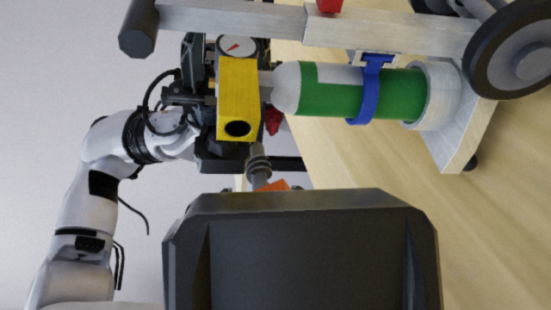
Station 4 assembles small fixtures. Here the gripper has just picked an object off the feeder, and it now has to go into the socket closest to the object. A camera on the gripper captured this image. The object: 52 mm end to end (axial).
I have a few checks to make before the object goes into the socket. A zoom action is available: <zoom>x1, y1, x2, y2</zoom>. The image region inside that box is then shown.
<zoom>190, 80, 300, 190</zoom>
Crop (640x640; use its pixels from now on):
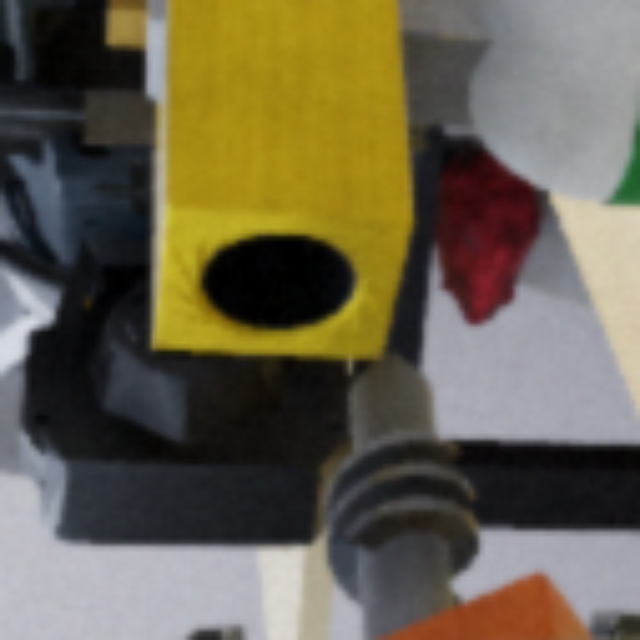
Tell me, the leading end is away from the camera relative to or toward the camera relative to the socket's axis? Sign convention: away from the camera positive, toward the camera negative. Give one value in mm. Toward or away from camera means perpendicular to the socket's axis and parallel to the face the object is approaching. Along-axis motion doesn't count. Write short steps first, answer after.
Leading end at [389, 363], socket at [278, 287]
Gap along the axis ≈ 2.9 mm
Pushed straight in, it lands at [387, 336]
Its miss has a component of 55.2 px away from the camera
Scale that way ≈ 7.15 px/mm
Offset = 55.2 / 7.15 = 7.7 mm
Answer: 7.7
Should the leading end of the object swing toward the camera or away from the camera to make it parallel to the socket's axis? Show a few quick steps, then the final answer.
If it were straight, the object would be seen about 54° from end-on
It's seen about 38° from end-on
Its rear end leans 54 - 38 = 16° toward the camera, so its leading end points away from the camera
Answer: Toward
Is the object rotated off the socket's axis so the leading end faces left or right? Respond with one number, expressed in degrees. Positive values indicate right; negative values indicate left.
0
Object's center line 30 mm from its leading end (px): [407, 607]
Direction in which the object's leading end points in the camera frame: [-0.08, -0.64, 0.76]
